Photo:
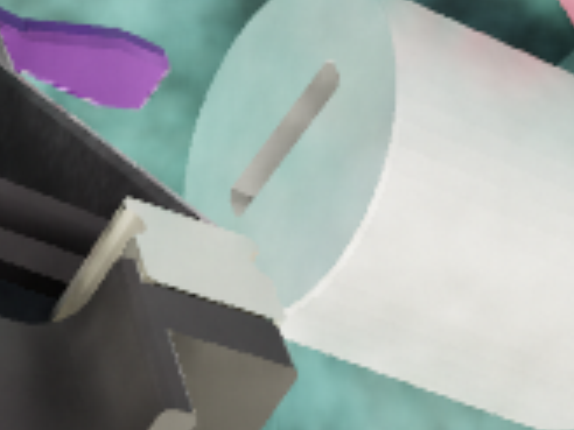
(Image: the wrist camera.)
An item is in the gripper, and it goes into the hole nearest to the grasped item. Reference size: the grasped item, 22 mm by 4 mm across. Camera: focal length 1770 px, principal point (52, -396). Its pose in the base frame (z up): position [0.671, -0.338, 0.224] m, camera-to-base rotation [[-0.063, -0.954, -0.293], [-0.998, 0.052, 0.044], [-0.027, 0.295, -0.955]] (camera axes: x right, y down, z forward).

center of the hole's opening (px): (283, 138)
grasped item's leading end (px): (120, 130)
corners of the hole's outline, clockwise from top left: (330, 55), (342, 81), (236, 221), (227, 193)
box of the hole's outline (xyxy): [227, 55, 342, 221]
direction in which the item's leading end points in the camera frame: [0.83, 0.46, 0.31]
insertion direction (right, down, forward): [0.84, 0.43, 0.33]
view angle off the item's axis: 63°
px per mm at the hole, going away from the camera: 4.6
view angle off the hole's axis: 58°
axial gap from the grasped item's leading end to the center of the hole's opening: 22.6 mm
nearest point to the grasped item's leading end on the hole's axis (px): (127, 75)
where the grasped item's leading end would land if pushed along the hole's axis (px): (279, 193)
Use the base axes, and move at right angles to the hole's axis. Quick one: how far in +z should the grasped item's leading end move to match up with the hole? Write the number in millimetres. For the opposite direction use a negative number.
-5.5
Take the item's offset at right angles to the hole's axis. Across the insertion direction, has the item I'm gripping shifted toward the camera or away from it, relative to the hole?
It has shifted toward the camera.
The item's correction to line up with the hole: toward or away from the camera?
Away
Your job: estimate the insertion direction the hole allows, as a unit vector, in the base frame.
[-0.55, -0.81, -0.21]
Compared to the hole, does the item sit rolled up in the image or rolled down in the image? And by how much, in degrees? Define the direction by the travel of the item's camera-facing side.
up, 3°
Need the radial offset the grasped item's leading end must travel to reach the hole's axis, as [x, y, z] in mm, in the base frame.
[3.7, -1.1, -5.5]
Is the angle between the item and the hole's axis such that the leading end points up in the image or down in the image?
down
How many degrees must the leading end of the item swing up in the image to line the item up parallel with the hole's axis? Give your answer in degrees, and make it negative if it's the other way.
2
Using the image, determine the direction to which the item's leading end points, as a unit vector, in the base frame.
[-0.58, -0.79, -0.18]
